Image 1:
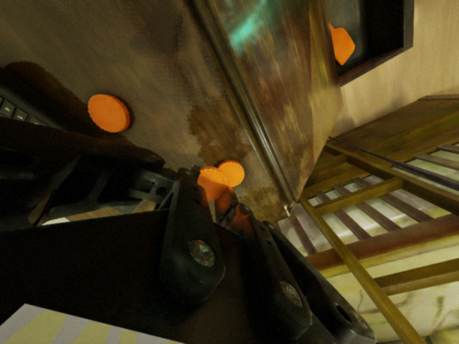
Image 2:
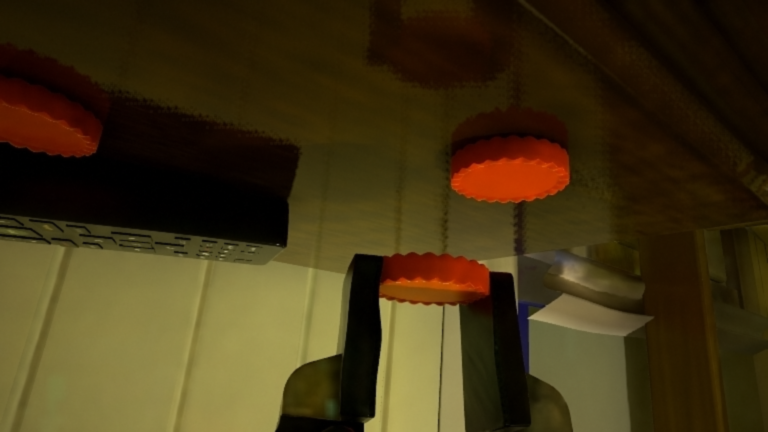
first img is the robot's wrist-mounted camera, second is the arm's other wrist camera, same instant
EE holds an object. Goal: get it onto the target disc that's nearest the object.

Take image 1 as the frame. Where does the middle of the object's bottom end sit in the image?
(209, 182)
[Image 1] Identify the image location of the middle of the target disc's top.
(230, 175)
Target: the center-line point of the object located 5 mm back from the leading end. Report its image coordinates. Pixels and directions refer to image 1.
(209, 184)
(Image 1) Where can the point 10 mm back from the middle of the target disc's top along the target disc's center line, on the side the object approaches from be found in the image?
(230, 179)
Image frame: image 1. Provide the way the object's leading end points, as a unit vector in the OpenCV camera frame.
[-0.06, -0.37, 0.93]
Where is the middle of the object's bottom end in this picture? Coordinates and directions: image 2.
(428, 269)
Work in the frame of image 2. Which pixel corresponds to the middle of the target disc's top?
(507, 184)
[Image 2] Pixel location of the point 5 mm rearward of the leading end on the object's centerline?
(427, 287)
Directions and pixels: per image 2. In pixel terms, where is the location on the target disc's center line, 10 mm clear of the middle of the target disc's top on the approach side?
(508, 218)
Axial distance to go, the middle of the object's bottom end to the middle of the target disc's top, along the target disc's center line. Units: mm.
25.0 mm
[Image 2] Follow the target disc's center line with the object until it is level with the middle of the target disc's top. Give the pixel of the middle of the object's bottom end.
(432, 182)
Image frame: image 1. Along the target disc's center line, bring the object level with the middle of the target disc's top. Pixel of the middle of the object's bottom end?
(211, 170)
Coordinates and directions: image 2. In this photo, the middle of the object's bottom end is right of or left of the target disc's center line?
Left
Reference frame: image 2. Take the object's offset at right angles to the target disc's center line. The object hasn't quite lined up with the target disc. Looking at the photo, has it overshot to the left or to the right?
It has overshot to the left.
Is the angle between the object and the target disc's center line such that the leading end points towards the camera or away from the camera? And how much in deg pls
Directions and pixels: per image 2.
Away, 5 degrees
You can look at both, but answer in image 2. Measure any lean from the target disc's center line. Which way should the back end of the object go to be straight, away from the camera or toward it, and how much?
Away from the camera, 5 degrees.
